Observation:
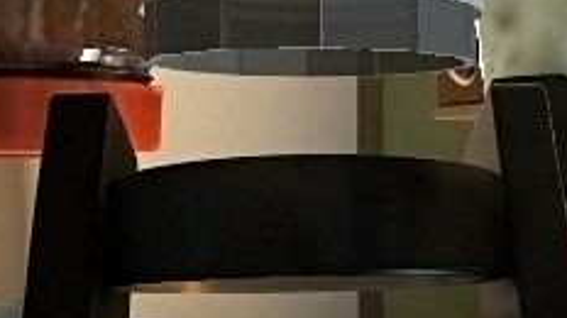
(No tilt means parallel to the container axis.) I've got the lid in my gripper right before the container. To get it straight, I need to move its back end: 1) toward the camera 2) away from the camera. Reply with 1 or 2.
2
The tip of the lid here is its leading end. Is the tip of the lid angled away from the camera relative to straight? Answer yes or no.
yes
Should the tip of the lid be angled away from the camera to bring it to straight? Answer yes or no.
no
